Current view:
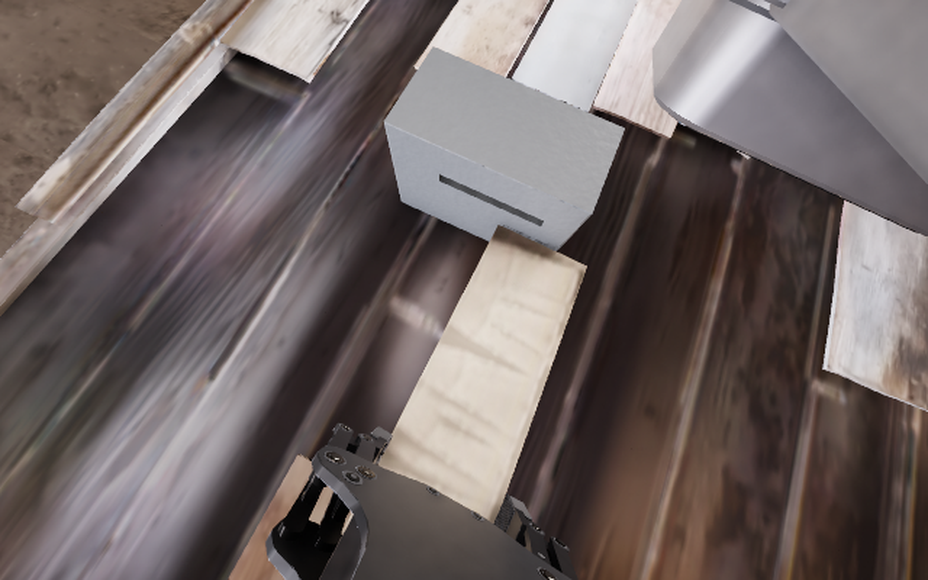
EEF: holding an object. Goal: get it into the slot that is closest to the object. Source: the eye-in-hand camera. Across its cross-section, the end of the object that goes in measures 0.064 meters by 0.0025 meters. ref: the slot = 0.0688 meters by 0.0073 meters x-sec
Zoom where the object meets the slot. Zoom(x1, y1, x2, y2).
zoom(320, 80, 770, 530)
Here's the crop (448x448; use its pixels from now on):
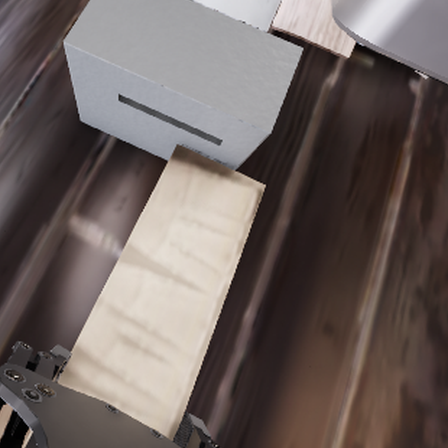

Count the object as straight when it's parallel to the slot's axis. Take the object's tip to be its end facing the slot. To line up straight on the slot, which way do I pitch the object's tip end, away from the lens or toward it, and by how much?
Toward the lens, 6°

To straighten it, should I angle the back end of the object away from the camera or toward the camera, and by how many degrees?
Away from the camera, 6 degrees

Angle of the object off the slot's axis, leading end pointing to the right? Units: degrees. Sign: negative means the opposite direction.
+1

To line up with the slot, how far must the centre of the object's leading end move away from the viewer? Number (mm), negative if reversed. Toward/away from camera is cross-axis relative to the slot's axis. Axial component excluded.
-22

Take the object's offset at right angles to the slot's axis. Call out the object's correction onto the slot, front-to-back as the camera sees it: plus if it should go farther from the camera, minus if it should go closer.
-22 mm

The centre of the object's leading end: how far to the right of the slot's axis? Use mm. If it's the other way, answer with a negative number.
+41

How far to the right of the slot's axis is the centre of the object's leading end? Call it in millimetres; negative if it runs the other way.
+41
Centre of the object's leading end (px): (220, 165)
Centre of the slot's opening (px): (169, 120)
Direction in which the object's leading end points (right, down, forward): [0.42, -0.83, 0.36]
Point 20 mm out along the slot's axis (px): (156, 147)
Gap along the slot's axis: 2 mm
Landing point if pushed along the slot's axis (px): (221, 162)
